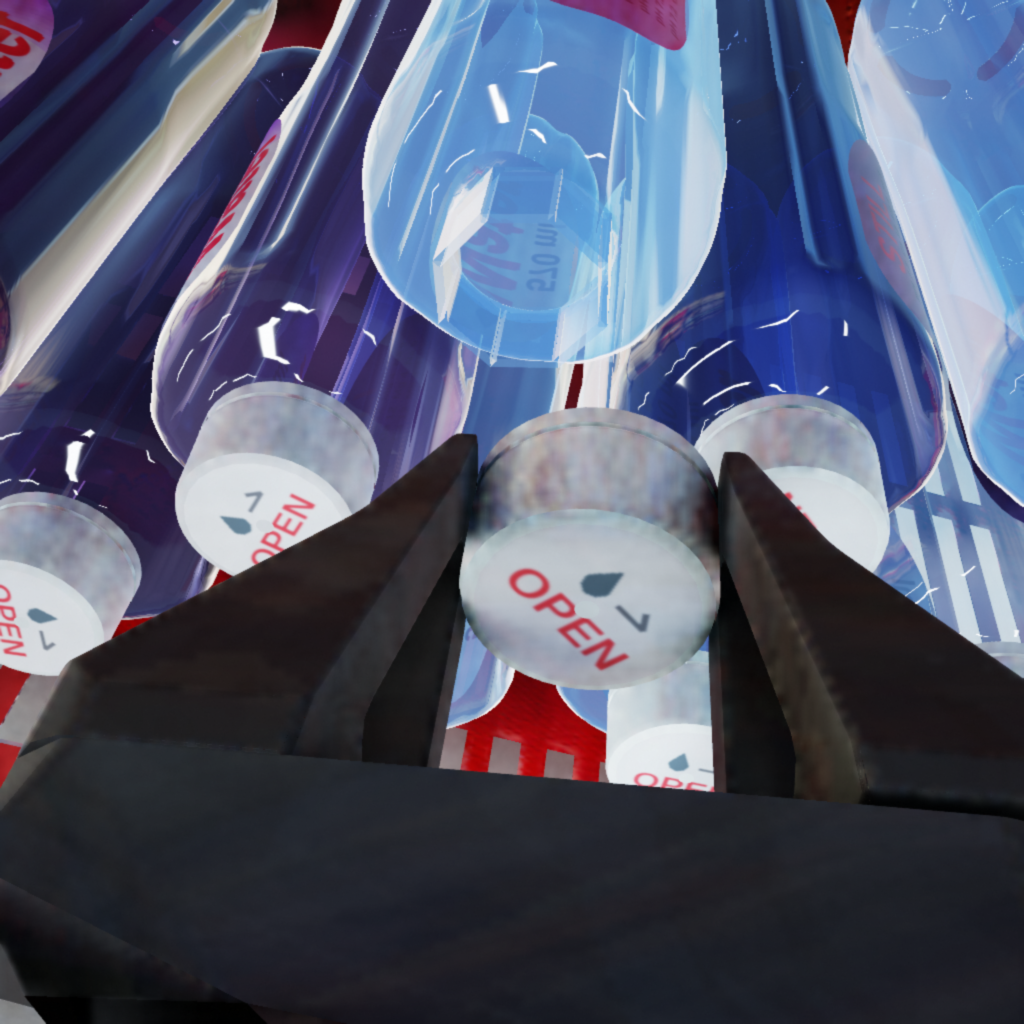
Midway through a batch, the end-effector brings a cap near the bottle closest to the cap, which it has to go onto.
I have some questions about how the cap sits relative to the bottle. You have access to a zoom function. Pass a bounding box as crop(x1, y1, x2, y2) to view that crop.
crop(330, 190, 890, 750)
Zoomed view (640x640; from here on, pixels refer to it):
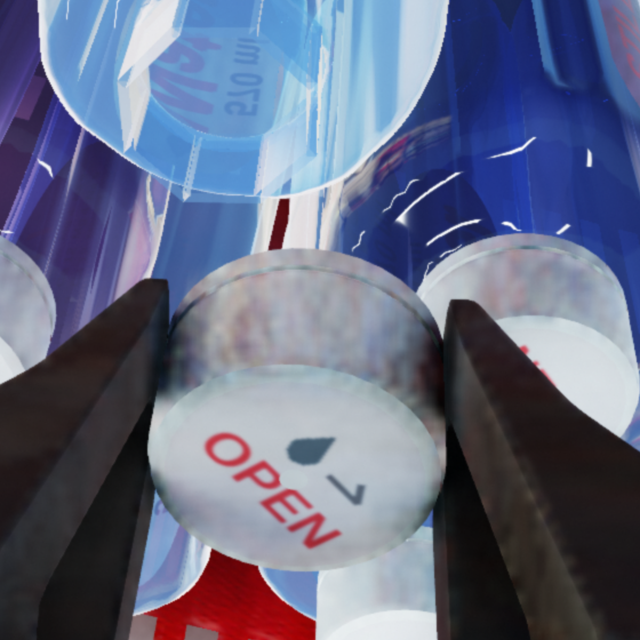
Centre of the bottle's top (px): (218, 119)
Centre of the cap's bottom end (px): (303, 359)
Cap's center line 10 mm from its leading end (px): (298, 417)
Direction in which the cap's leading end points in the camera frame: [0.11, -0.65, 0.75]
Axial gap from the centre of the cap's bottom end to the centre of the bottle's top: 29.4 mm
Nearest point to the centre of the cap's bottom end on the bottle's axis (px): (191, 253)
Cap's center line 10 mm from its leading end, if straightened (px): (299, 416)
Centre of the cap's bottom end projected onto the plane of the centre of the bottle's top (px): (315, 217)
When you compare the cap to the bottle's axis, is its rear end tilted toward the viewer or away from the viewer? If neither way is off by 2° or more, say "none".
none
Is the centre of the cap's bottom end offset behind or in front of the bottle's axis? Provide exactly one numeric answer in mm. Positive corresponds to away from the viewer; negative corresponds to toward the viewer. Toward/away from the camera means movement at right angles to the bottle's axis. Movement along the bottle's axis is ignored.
12.7
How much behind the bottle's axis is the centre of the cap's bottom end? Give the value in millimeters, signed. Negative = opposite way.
12.7
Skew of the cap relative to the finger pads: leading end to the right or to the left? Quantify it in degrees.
Right, 1°
